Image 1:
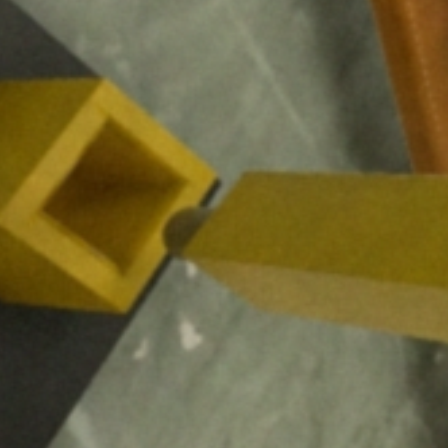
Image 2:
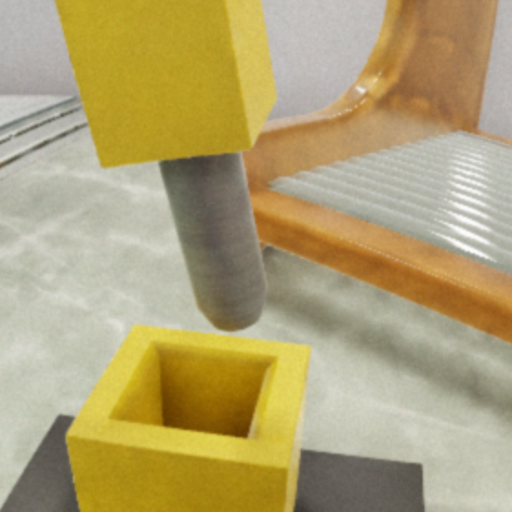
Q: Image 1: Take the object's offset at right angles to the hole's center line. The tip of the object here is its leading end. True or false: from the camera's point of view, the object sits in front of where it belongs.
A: False
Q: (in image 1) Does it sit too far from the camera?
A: Yes.
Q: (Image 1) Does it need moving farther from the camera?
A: No.
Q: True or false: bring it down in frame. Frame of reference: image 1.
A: False
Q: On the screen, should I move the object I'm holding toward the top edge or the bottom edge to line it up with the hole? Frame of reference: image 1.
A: top
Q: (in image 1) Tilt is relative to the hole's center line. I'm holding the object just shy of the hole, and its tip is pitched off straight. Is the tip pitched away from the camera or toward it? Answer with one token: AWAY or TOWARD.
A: AWAY
